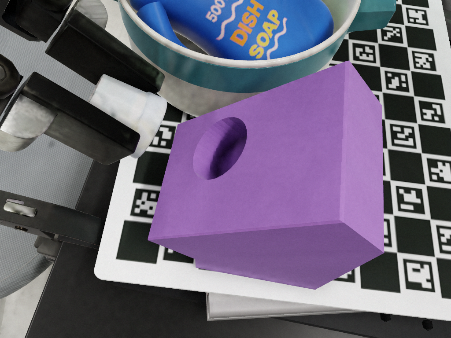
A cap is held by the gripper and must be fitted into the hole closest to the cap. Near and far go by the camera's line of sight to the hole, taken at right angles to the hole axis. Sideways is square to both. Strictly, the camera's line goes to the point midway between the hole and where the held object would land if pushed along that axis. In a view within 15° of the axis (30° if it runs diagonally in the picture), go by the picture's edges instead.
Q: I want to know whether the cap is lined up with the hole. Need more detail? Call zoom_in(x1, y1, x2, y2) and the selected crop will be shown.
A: zoom_in(80, 30, 330, 280)
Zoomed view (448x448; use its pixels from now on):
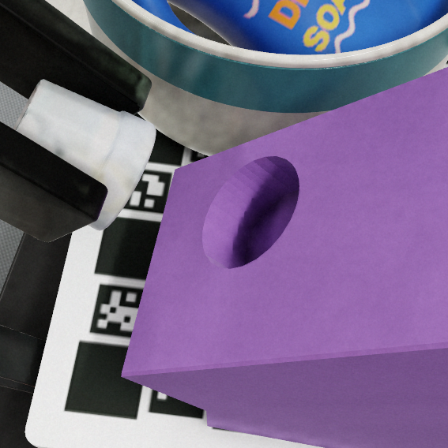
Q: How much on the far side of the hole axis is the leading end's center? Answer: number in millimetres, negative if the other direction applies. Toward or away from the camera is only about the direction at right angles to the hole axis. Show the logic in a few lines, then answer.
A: Leading end at [127, 178], hole at [248, 210]
Gap along the axis ≈ 21.4 mm
Pushed straight in, it lands at [199, 224]
Its miss has a component of 32.5 px further from the camera
Scale that way ≈ 2.61 px/mm
Offset = 32.5 / 2.61 = 12.5 mm
Answer: 12.5
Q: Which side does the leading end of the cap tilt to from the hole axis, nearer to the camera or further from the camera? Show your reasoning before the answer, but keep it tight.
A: If it were straight, the cap would be seen about 63° from end-on
It's seen about 79° from end-on
Its rear end leans 79 - 63 = 16° further from the camera, so its leading end points nearer to the camera
Answer: nearer
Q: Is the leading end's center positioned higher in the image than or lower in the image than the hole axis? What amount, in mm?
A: lower, 8.5 mm
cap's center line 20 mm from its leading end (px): [37, 130]
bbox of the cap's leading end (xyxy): [98, 126, 158, 232]
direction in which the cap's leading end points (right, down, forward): [0.81, 0.43, 0.40]
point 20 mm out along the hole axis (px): [181, 163]
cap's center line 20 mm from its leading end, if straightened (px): [46, 126]
